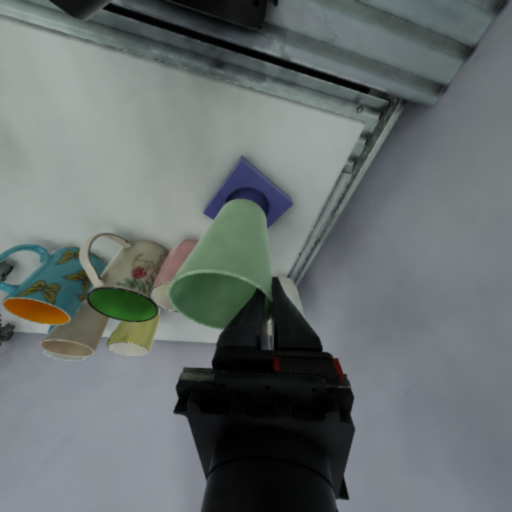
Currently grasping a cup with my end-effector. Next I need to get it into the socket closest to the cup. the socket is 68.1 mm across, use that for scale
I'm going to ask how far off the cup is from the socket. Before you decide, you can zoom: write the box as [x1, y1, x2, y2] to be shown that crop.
[130, 90, 380, 340]
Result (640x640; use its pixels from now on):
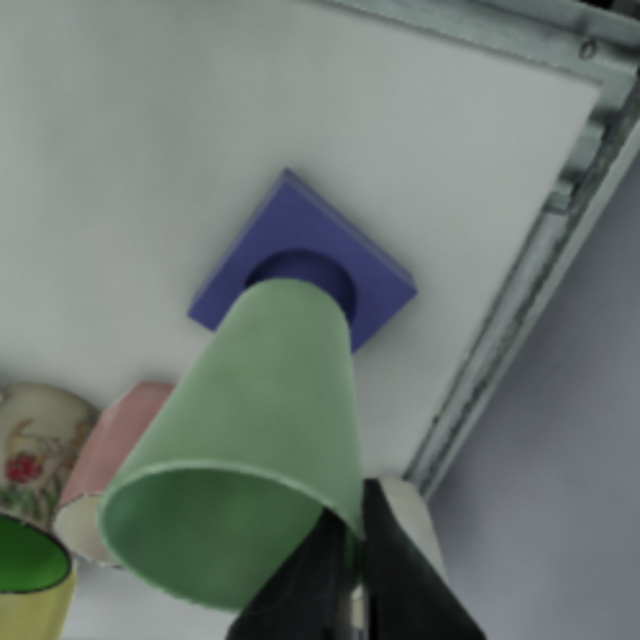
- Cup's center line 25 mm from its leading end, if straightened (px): x=288, y=360
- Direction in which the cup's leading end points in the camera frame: [0.10, -0.69, 0.72]
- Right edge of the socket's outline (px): x=357, y=306
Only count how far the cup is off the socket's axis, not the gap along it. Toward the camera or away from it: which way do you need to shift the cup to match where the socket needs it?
Away
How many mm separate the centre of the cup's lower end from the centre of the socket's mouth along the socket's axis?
Can't tell exactly at this size: about 31 to 62 mm. A closer look would help.
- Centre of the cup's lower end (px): x=289, y=331
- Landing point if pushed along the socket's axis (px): x=291, y=287
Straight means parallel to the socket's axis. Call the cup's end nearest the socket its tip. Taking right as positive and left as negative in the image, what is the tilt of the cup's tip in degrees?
7.4°
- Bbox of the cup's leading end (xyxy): [231, 276, 348, 378]
